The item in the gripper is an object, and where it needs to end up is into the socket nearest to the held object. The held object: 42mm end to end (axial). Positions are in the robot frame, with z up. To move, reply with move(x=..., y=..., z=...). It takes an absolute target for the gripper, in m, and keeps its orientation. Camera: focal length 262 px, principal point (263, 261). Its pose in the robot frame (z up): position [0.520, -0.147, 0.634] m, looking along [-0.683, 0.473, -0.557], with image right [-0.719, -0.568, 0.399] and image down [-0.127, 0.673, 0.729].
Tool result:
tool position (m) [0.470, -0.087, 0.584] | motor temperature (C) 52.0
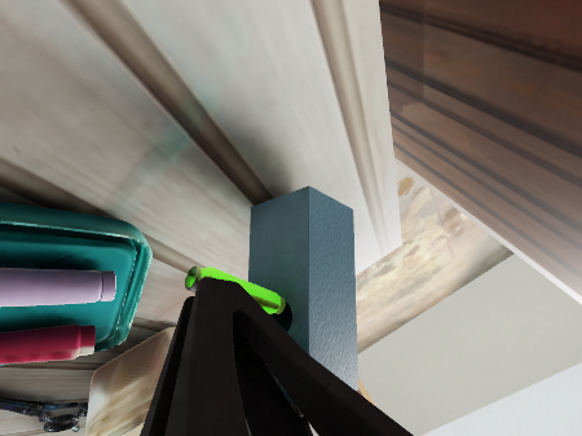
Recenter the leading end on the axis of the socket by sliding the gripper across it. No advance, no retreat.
move(x=0.470, y=-0.083, z=0.587)

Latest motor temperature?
52.0 C
